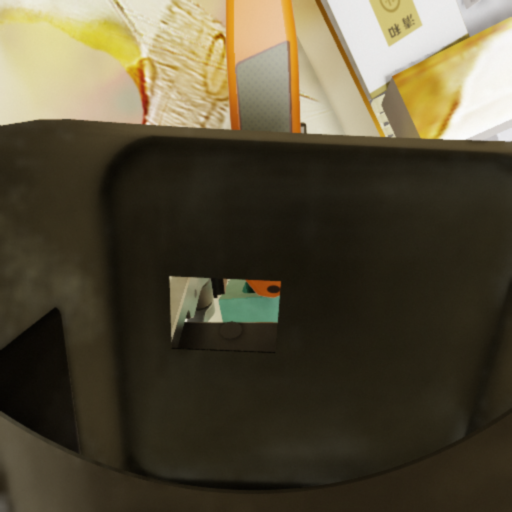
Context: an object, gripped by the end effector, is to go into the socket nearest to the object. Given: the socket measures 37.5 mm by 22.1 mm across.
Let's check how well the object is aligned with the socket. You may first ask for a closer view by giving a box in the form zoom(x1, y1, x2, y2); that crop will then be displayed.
zoom(140, 110, 440, 410)
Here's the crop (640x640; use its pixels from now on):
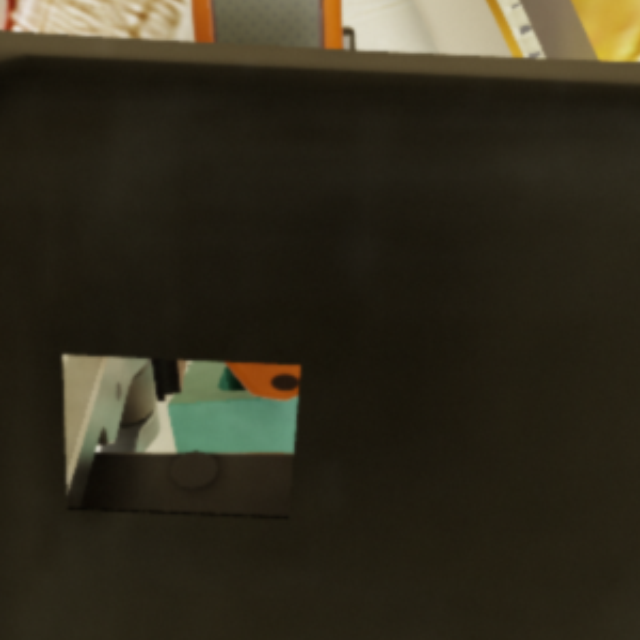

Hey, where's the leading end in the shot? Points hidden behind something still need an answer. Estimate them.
[279, 387]

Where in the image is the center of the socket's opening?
[283, 371]

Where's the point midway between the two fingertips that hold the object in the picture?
[270, 190]

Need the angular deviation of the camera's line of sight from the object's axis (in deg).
54

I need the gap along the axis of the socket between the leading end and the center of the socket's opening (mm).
4

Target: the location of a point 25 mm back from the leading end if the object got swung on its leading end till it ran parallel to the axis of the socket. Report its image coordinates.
[266, 299]

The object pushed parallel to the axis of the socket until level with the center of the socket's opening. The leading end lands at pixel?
[281, 400]

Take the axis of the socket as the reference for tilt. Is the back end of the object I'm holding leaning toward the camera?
Yes.

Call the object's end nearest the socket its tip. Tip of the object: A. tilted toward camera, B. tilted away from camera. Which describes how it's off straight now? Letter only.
B

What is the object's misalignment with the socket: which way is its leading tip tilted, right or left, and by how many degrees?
Left, 5 degrees

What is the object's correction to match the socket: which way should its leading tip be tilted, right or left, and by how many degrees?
Right, 5 degrees

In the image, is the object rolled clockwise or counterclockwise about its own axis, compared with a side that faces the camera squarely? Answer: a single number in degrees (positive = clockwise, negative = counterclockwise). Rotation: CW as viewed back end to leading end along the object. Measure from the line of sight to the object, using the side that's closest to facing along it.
5

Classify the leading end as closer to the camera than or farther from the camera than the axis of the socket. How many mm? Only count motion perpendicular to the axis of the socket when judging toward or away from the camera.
19 mm closer

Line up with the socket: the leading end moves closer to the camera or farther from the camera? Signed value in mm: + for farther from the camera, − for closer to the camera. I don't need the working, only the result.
19

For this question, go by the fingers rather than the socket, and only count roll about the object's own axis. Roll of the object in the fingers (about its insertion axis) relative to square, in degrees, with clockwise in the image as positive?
4°

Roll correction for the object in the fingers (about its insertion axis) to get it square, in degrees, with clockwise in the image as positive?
-4°
